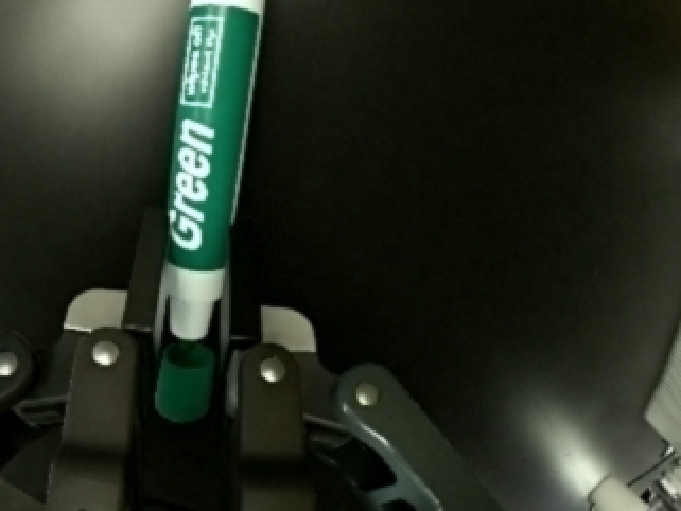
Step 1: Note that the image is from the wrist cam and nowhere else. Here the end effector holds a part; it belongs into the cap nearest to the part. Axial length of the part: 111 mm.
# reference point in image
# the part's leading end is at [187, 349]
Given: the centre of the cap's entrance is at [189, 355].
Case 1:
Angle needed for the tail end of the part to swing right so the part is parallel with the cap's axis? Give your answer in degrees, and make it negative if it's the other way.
-1
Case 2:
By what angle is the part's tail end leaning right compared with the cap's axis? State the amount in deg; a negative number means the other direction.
1
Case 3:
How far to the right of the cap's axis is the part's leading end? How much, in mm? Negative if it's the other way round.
-1
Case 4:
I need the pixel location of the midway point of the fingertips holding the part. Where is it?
[198, 236]
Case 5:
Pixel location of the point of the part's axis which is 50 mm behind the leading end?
[204, 188]
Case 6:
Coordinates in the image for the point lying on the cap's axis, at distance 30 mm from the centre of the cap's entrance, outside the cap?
[197, 268]
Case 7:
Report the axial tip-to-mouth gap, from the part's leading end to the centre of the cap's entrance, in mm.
3 mm
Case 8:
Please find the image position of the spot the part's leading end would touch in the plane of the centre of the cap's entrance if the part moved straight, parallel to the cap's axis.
[186, 355]
